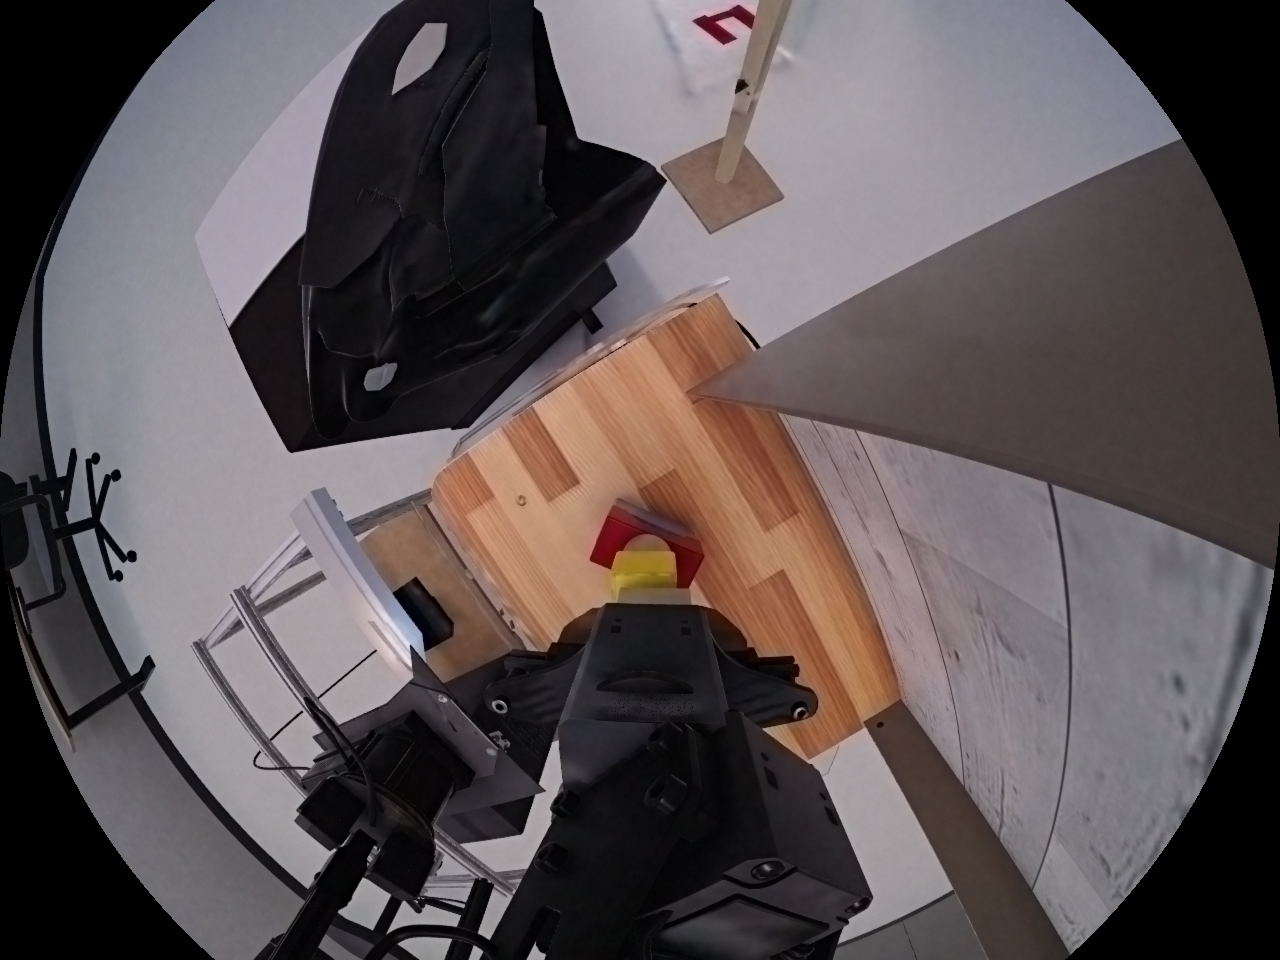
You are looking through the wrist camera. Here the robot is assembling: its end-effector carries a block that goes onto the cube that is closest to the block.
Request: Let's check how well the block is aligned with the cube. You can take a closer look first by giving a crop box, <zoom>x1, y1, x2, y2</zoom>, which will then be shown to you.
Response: <zoom>580, 520, 730, 670</zoom>
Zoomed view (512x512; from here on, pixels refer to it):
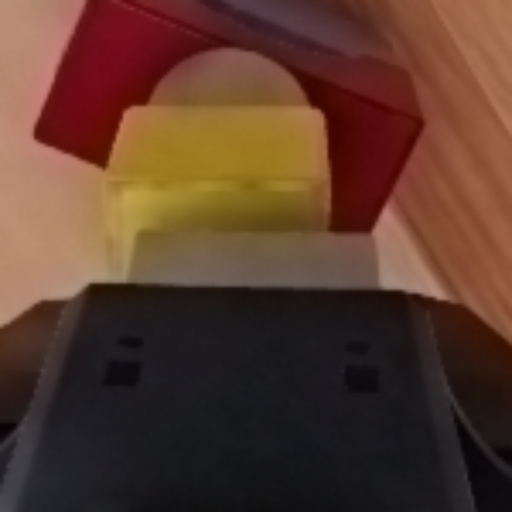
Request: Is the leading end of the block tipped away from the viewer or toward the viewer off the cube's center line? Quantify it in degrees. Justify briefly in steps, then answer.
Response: If it were straight, the block would be seen about 27° from end-on
It's seen about 39° from end-on
Its rear end leans 39 - 27 = 12° away from the viewer, so its leading end points toward the viewer
So: toward, 12°
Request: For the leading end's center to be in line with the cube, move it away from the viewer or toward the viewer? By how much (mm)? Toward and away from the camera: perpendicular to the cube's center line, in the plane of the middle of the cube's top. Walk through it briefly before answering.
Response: Leading end at (253, 323), cube at (214, 288)
Gap along the axis ≈ 3.4 mm
Pushed straight on, it lands at (254, 312)
Its miss has a component of 21.1 px away from the viewer
Scale that way ≈ 6.88 px/mm
Offset = 21.1 / 6.88 = 3.1 mm
So: toward, 3.1 mm
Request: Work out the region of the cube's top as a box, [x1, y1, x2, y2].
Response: [105, 179, 327, 389]
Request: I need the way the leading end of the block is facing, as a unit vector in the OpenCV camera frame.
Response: [0.05, -0.36, 0.93]
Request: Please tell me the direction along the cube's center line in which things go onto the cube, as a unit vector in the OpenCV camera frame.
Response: [0.05, -0.17, 0.98]
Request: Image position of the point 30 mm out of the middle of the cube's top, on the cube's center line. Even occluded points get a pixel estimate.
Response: (203, 404)
